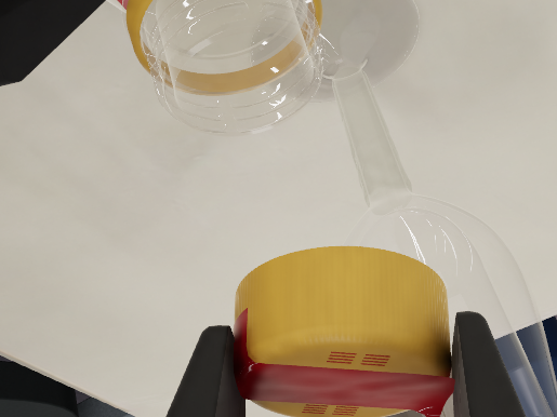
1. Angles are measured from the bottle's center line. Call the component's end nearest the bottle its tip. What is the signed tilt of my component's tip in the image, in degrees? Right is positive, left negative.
14°
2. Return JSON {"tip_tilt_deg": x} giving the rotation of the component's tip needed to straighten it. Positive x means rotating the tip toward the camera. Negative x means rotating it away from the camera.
{"tip_tilt_deg": 3}
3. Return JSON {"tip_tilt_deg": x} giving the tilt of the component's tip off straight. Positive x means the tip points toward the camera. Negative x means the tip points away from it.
{"tip_tilt_deg": -3}
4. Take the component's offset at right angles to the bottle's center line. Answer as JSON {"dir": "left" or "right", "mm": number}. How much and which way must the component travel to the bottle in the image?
{"dir": "left", "mm": 5}
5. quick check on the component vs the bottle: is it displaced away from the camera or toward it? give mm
away from the camera, 5 mm
